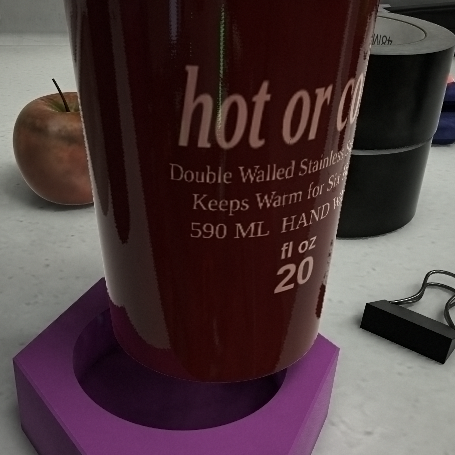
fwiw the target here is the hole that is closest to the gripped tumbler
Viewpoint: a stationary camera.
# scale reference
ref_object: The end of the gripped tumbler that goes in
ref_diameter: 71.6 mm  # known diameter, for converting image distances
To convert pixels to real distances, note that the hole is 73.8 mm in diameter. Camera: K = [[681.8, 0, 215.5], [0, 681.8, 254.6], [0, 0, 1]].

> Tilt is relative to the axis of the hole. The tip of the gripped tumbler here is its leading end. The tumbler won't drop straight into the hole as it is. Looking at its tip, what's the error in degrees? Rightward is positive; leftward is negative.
+2°
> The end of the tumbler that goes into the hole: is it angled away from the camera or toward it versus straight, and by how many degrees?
Toward the camera, 3°
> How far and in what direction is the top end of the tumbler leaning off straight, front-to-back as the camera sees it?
3° away from the camera
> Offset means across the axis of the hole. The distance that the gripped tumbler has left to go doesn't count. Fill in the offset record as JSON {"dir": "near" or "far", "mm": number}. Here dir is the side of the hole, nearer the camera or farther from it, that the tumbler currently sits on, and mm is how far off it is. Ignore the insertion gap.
{"dir": "far", "mm": 1.4}
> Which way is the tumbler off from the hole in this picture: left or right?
right
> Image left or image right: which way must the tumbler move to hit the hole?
Image left
